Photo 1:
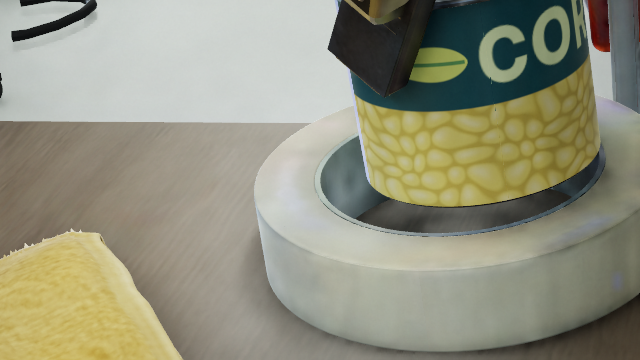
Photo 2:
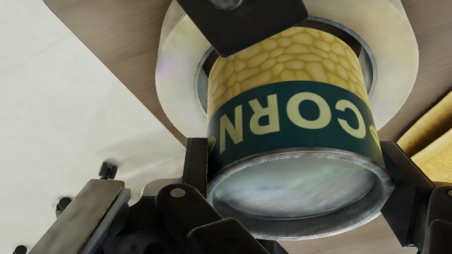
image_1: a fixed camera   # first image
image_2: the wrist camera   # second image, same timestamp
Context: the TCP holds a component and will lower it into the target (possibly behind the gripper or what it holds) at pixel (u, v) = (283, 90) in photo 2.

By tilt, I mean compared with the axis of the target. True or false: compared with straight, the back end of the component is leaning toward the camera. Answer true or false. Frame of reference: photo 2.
false
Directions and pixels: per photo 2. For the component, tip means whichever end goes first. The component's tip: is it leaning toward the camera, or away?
toward
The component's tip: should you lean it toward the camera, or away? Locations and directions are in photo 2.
away
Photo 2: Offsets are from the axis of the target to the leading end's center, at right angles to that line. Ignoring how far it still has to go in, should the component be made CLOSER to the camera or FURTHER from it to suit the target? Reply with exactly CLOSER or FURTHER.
FURTHER
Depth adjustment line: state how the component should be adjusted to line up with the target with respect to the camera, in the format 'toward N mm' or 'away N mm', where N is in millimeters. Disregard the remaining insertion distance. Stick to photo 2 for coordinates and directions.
away 8 mm
